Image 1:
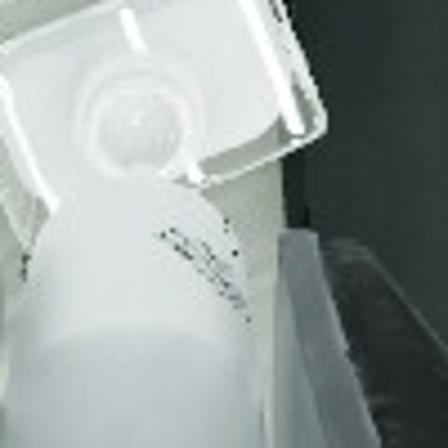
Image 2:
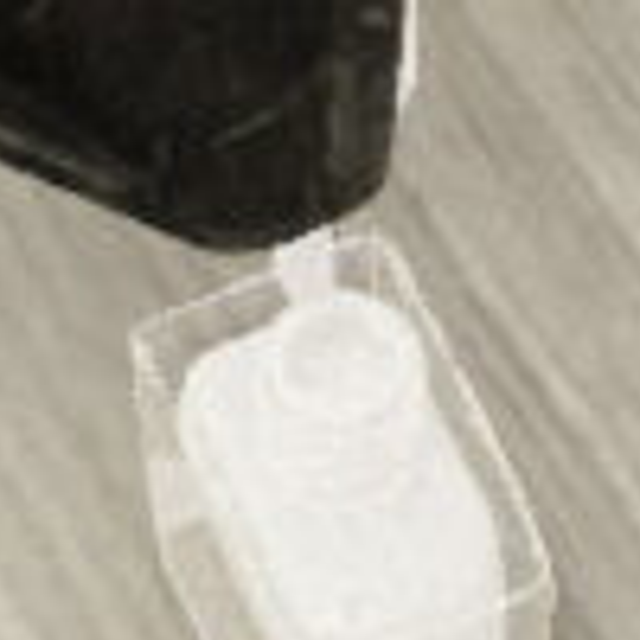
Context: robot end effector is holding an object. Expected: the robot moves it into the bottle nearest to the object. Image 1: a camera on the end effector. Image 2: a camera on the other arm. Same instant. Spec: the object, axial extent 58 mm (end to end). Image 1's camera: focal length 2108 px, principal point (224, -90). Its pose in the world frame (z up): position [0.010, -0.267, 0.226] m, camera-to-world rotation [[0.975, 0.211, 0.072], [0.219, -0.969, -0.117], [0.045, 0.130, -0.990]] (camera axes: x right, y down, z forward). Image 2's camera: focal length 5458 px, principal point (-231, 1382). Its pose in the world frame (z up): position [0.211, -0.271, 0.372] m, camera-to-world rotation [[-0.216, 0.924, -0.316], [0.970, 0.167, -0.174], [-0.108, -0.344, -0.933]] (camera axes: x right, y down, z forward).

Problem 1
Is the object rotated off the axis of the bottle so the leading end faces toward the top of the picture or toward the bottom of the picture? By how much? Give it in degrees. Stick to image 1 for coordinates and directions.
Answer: 1.4° up

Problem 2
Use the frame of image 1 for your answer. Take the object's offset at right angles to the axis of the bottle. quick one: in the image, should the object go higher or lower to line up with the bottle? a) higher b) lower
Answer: a

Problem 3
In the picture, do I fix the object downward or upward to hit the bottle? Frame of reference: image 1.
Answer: Fix it upward in the picture.
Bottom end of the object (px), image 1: (139, 176)
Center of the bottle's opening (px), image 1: (140, 133)
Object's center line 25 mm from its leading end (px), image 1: (136, 271)
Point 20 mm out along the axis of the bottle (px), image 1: (141, 193)
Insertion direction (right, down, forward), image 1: [-0.05, -0.13, 0.99]
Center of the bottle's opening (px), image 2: (337, 353)
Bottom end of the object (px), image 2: (306, 297)
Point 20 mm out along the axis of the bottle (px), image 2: (334, 192)
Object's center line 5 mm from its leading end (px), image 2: (303, 256)
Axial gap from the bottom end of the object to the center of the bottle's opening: 0.7 cm
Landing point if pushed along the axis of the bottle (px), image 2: (308, 353)
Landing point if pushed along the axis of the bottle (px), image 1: (138, 155)
